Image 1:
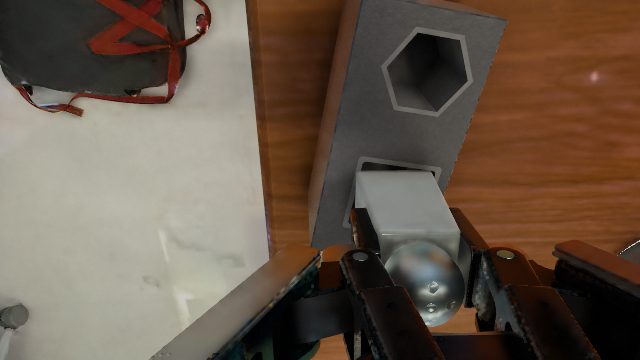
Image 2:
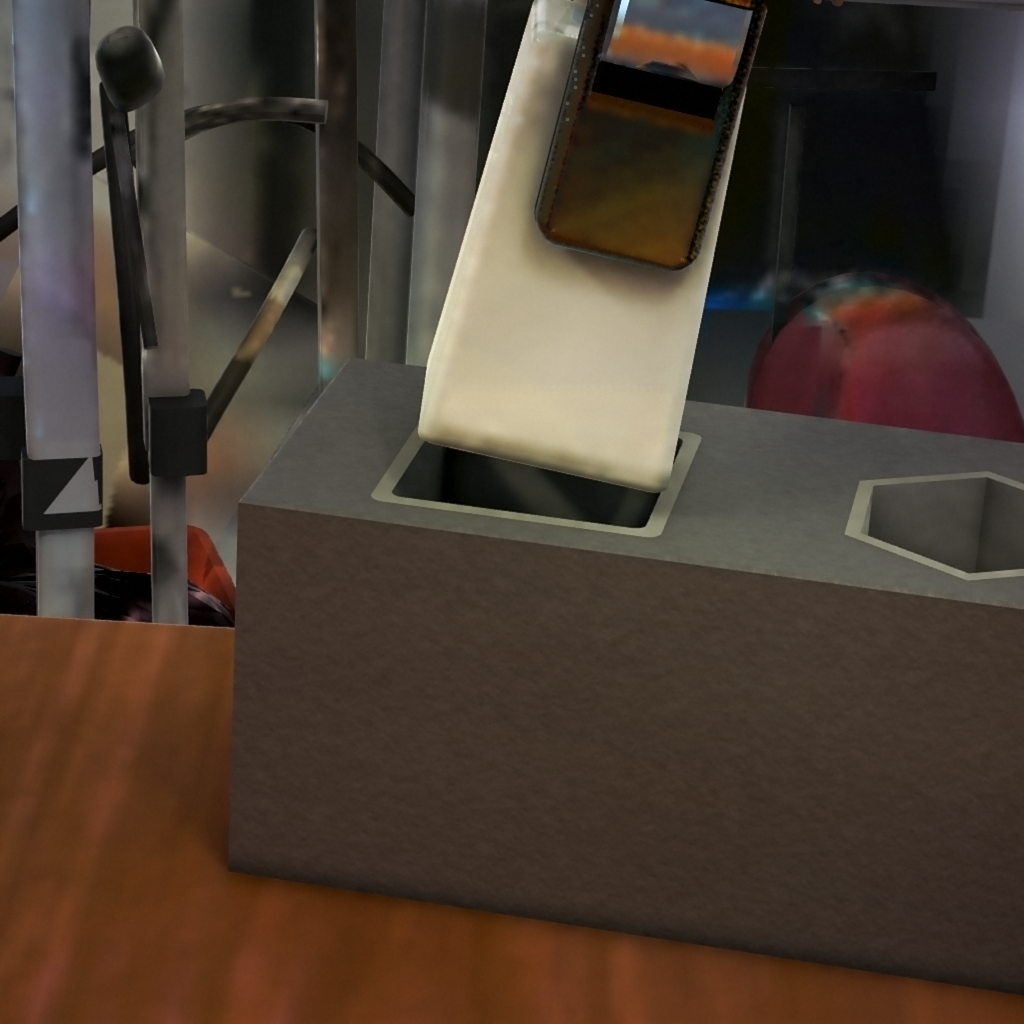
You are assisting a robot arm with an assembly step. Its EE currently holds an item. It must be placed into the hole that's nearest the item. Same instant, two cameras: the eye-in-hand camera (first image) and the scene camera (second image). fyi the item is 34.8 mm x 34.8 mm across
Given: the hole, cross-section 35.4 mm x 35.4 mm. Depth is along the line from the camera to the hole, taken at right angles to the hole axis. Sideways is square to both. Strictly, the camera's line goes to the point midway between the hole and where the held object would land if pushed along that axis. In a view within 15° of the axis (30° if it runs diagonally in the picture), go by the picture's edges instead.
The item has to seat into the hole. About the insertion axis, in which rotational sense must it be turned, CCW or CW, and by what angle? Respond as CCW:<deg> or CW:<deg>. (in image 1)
CW:10.3
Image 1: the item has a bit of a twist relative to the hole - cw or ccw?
ccw
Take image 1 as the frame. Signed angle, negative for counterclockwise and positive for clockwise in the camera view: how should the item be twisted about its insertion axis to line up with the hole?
10.3°
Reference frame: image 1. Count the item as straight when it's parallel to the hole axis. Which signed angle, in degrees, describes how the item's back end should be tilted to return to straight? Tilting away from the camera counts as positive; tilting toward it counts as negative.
+10.0°
